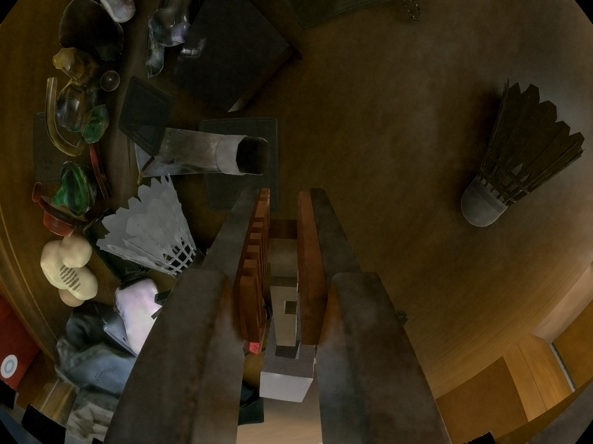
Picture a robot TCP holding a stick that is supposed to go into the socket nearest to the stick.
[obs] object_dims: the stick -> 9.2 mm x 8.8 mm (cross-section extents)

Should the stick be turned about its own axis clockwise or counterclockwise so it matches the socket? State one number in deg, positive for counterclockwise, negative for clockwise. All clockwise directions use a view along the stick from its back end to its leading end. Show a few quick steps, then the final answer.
Across its leading end, its midline runs from (277, 337) to (295, 338)
Matched to the socket, that would run from (277, 337) to (295, 339)
So it's rolled about 2° counterclockwise
So: -2

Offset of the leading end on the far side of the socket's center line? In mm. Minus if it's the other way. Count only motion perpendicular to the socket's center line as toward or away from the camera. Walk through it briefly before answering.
Leading end at (286, 338), socket at (287, 347)
Gap along the axis ≈ 20.1 mm
Pushed straight in, it lands at (283, 356)
Its miss has a component of 9.4 px to the near side
Scale that way ≈ 1.43 px/mm
Offset = 9.4 / 1.43 = 6.6 mm
So: -6.6

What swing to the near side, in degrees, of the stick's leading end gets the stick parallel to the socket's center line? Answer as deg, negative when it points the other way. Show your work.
Leading end at (286, 338)
50 mm back along its center line: (284, 277)
If it were straight, that would be at (301, 264)
The difference has a component of 14.4 px to the near side
At about 1.78 px/mm, that's 14.4 / 1.78 = 8.1 mm
Its back end leans asin(8.1 / 50) = 9° that way, so its leading end points to the far side
So: 9

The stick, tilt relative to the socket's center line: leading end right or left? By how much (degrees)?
5° right

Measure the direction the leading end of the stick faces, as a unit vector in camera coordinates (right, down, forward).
[-0.02, 0.79, 0.61]

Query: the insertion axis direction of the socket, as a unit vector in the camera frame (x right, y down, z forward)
[-0.13, 0.86, 0.49]

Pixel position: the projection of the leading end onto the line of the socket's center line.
(291, 329)
